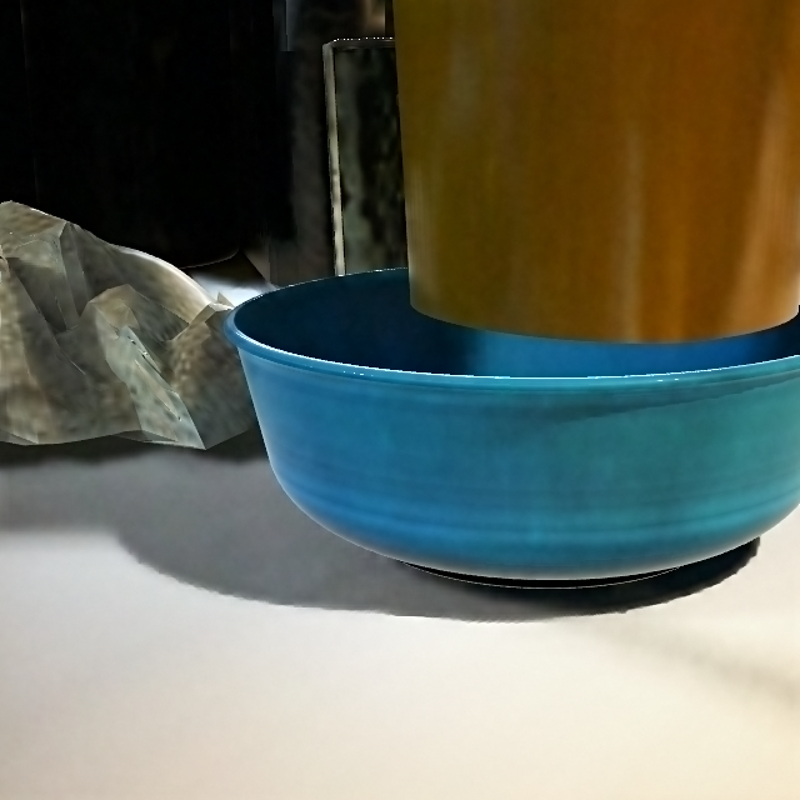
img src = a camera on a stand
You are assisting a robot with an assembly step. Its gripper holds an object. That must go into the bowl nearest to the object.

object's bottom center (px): (600, 309)
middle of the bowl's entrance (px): (540, 307)
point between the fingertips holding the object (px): (608, 99)
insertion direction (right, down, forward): [0.02, 0.97, 0.25]
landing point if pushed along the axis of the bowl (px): (600, 331)

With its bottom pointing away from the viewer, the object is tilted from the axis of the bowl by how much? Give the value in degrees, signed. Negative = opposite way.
-2

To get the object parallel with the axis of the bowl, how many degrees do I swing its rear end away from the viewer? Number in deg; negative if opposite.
-2

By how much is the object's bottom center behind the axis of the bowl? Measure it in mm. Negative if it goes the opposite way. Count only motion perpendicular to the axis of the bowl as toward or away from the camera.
-22.1

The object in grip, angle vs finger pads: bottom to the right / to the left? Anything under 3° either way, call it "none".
none
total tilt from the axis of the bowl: 2°
